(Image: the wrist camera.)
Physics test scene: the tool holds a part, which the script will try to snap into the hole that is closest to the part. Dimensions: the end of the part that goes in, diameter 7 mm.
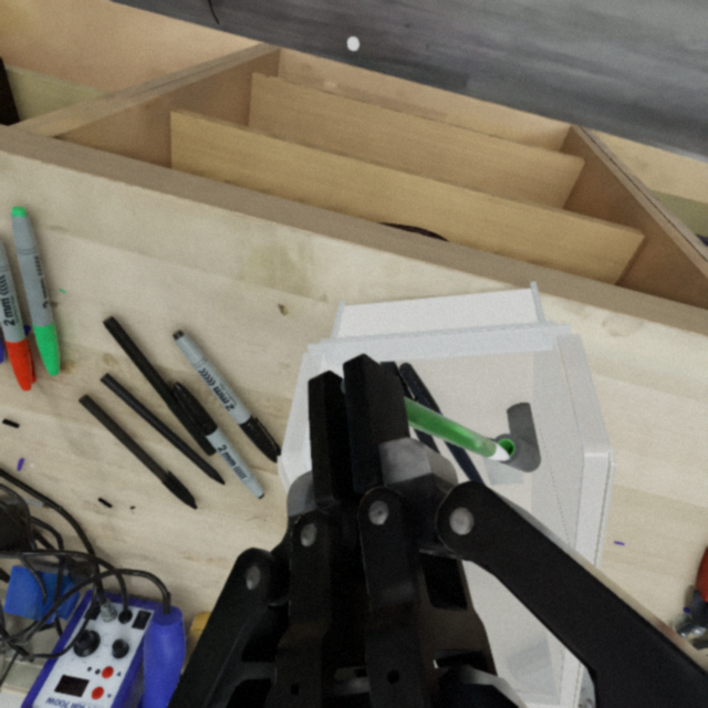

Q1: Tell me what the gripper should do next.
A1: Move the part 4.0 mm toward the top of the picture and 9.6 mm further from the camera. Then slide it straight in.
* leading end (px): (508, 457)
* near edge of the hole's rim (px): (512, 451)
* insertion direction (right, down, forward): [0.57, 0.31, 0.76]
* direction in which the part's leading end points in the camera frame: [0.55, 0.30, 0.78]
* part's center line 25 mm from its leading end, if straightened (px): (491, 450)
